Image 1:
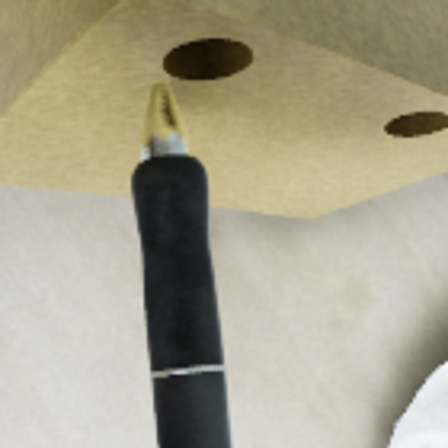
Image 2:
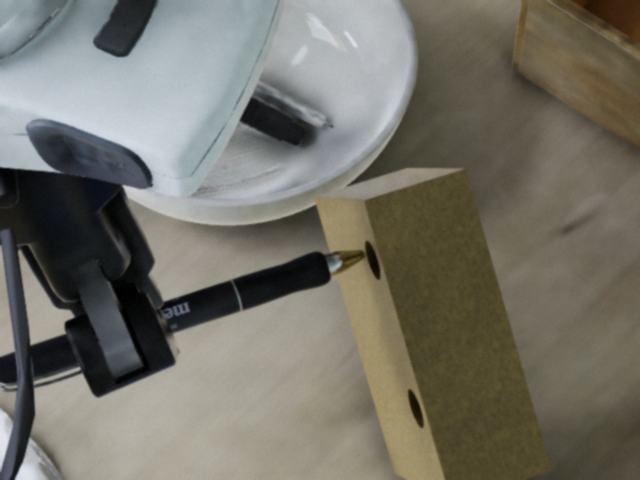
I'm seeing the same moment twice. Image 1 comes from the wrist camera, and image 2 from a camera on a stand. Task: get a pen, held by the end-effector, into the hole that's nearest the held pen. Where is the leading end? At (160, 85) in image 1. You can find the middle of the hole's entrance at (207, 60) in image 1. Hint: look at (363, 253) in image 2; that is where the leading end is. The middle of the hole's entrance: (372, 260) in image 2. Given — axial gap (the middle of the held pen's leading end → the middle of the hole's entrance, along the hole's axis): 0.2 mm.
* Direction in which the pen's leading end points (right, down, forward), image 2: [0.93, -0.30, 0.19]
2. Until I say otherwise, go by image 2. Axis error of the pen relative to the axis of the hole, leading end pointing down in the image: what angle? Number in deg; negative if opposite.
-1
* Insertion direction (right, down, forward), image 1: [-0.10, -0.99, 0.03]
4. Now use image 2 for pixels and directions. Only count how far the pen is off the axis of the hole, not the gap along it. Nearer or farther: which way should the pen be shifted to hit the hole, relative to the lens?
Nearer
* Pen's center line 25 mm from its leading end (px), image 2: (295, 276)
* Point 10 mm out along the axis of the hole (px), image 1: (214, 118)
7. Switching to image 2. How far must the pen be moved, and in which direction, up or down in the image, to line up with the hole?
3 mm down
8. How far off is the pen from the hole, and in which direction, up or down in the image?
3 mm up
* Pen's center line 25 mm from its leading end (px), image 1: (174, 232)
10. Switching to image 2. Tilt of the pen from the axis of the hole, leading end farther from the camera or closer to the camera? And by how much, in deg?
1 deg closer
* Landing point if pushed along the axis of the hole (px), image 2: (364, 253)
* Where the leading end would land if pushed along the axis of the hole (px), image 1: (160, 84)
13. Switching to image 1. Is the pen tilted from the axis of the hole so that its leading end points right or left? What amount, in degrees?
0 deg
